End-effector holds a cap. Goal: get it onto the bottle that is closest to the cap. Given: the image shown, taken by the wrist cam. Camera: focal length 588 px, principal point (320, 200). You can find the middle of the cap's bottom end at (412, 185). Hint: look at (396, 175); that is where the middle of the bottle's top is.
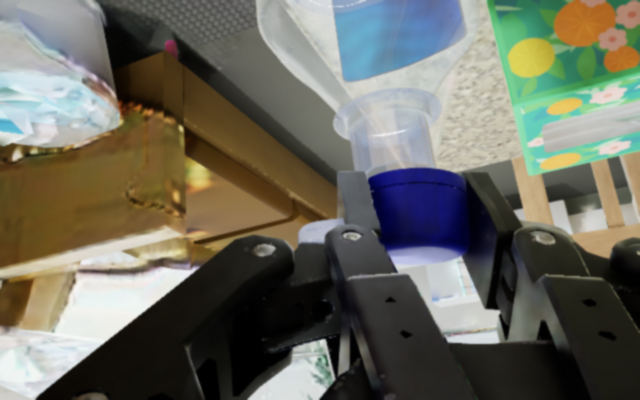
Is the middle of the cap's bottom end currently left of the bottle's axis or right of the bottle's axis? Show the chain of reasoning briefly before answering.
Leading end at (412, 185), bottle at (396, 175)
Gap along the axis ≈ 4.6 mm
Pushed straight on, it lands at (410, 170)
Its miss has a component of 14.1 px right
Scale that way ≈ 3.51 px/mm
Offset = 14.1 / 3.51 = 4.0 mm
Answer: right

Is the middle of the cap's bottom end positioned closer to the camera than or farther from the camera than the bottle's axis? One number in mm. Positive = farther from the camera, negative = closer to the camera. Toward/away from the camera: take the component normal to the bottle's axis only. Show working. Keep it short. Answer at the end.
Leading end at (412, 185), bottle at (396, 175)
Gap along the axis ≈ 4.6 mm
Pushed straight on, it lands at (410, 170)
Its miss has a component of 2.8 px closer to the camera
Scale that way ≈ 1.27 px/mm
Offset = 2.8 / 1.27 = 2.2 mm
Answer: -2.2

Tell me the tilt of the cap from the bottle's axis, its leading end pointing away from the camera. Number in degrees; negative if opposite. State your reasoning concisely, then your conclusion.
Leading end at (412, 185)
20 mm back along its center line: (415, 254)
If it were straight, that would be at (424, 253)
The difference has a component of 0.4 px farther from the camera
At about 0.86 px/mm, that's 0.4 / 0.86 = 0.5 mm
Its tail end leans asin(0.5 / 20) = 1° that way, so its leading end points closer to the camera
Answer: -1

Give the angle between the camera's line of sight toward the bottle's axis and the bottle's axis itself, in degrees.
69 deg
